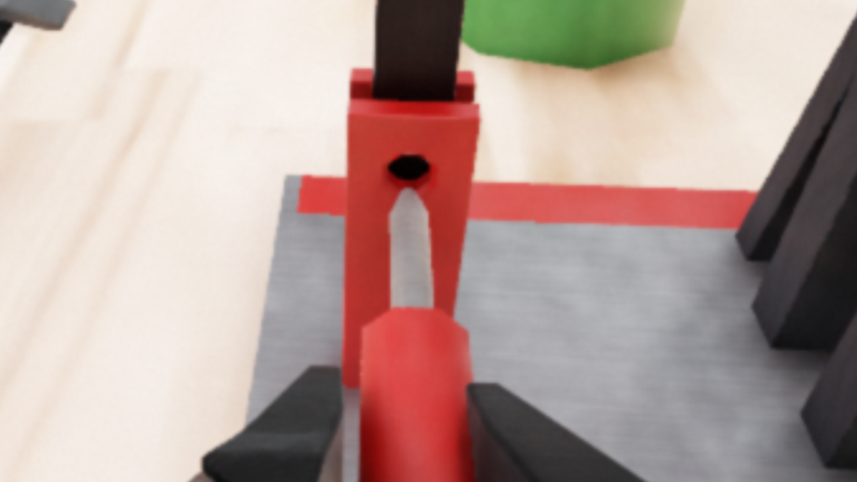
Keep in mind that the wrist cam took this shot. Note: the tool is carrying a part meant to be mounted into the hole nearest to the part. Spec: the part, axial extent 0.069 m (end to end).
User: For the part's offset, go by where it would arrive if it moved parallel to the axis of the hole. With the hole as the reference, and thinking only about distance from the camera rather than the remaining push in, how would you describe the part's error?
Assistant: Closer to the camera than the target
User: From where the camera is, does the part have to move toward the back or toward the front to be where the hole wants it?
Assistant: back
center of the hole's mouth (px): (409, 175)
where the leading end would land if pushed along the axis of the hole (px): (407, 163)
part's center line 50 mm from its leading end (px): (417, 447)
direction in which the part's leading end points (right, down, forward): [0.05, -0.66, 0.75]
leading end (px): (408, 193)
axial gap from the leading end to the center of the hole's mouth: 8.5 mm
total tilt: 1 degree
